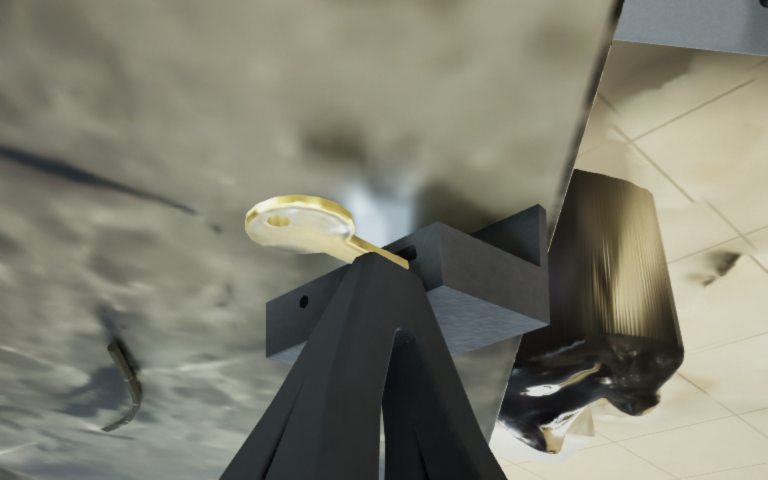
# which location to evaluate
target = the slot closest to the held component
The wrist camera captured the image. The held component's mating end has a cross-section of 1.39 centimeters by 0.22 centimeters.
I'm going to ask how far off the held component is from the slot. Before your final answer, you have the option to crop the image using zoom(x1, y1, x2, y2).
zoom(240, 110, 540, 410)
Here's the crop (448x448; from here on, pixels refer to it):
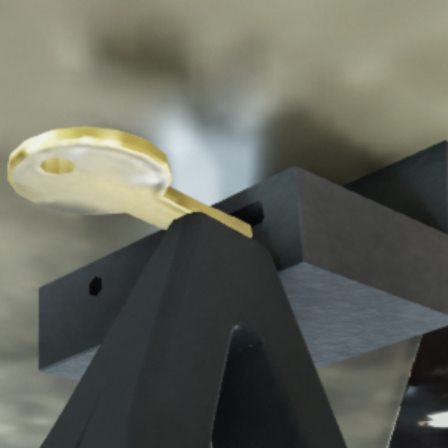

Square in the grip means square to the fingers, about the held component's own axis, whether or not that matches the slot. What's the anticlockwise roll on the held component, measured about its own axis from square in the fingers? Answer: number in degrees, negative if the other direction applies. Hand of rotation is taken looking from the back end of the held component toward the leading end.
0

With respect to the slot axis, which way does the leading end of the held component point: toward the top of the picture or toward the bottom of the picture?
Down

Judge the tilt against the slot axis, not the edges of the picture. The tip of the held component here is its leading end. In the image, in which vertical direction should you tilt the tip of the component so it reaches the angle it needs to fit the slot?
Up

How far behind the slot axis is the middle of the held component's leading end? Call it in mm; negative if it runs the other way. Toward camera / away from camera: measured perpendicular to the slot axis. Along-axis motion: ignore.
-8.5

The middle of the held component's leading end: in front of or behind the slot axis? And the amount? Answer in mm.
8.5 mm in front

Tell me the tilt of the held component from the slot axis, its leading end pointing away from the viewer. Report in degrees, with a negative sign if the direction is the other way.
-1

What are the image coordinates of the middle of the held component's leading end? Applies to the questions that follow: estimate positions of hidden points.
(235, 239)

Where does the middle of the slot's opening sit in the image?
(223, 228)

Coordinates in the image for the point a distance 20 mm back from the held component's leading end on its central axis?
(123, 189)

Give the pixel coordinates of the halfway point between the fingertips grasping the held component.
(221, 229)

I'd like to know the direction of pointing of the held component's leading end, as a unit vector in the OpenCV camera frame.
[0.69, 0.33, 0.65]

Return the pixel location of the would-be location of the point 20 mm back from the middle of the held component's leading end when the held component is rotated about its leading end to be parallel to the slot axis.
(122, 197)

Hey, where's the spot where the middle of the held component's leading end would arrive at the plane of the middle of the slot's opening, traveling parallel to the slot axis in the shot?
(261, 248)
